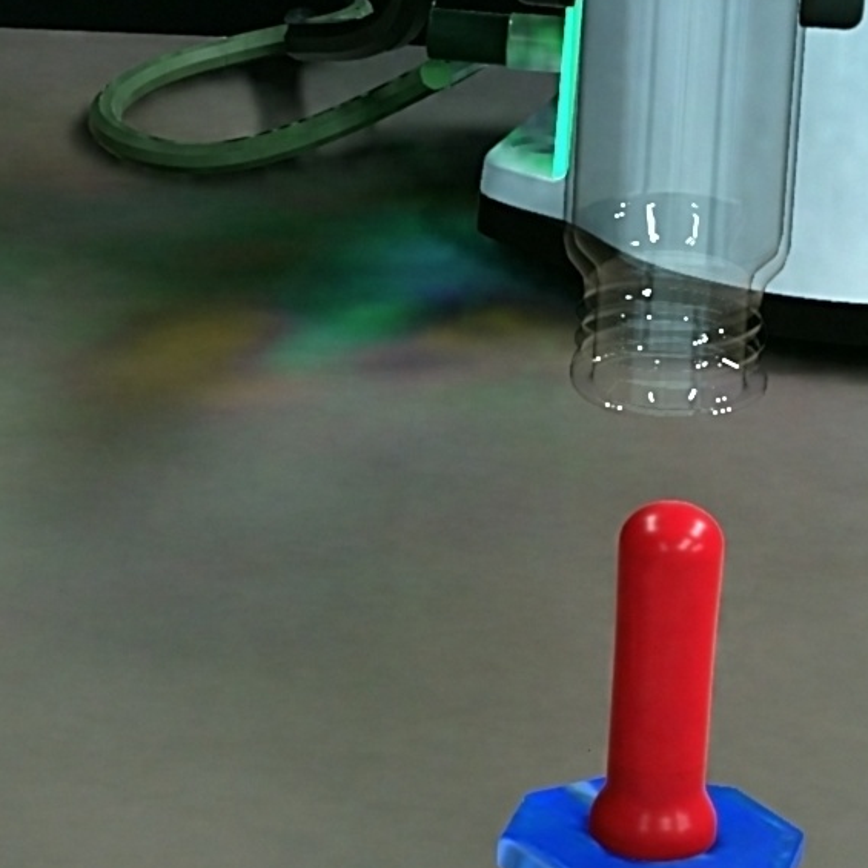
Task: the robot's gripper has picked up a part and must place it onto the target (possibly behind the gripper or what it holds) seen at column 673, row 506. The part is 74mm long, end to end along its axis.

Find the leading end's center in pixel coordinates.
[667, 388]

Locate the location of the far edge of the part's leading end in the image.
[670, 351]

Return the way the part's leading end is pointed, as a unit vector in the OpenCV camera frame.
[-0.06, 0.92, 0.39]

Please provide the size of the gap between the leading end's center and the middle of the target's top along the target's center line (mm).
16 mm

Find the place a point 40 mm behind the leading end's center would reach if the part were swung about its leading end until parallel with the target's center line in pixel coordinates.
[689, 60]

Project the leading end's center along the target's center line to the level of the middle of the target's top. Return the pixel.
[659, 513]

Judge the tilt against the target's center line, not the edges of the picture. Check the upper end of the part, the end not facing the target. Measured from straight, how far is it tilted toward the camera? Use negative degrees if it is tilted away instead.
3.4°

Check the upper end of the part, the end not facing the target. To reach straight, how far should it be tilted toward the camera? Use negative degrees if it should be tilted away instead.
-3.4°

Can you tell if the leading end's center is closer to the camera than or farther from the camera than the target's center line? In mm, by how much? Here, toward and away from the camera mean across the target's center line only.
Closer, 3 mm
